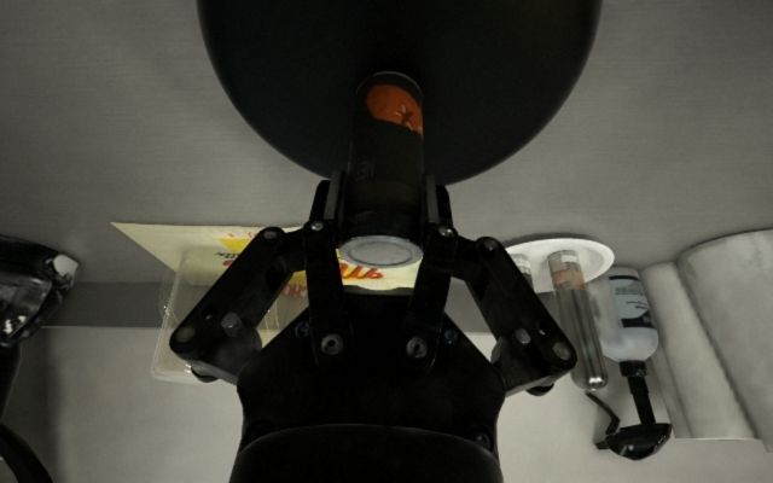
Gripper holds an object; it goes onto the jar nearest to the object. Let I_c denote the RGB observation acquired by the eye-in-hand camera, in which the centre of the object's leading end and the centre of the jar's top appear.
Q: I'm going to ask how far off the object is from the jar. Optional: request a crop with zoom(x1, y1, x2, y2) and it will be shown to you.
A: zoom(310, 140, 460, 290)
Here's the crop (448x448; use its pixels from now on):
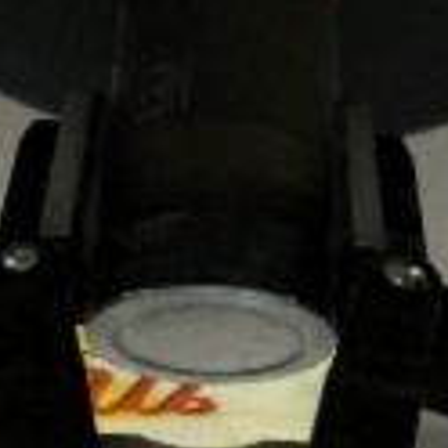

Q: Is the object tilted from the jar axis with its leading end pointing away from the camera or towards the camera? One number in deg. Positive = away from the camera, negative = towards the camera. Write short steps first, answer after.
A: Leading end at (212, 270)
10 mm back along its center line: (210, 326)
If it were straight, that would be at (210, 323)
The difference has a component of 2.9 px away from the camera
At about 2.92 px/mm, that's 2.9 / 2.92 = 1.0 mm
Its tail end leans asin(1.0 / 10) = 6° that way, so its leading end points towards the camera
Answer: -6
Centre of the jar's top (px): (218, 242)
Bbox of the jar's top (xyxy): [96, 170, 338, 302]
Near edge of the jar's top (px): (221, 169)
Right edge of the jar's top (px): (341, 247)
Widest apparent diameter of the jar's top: 243 px
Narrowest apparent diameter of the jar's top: 131 px
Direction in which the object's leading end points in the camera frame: [0.02, -0.92, 0.40]
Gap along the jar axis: 4.0 mm
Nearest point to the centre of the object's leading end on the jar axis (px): (217, 263)
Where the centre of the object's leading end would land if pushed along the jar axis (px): (213, 249)
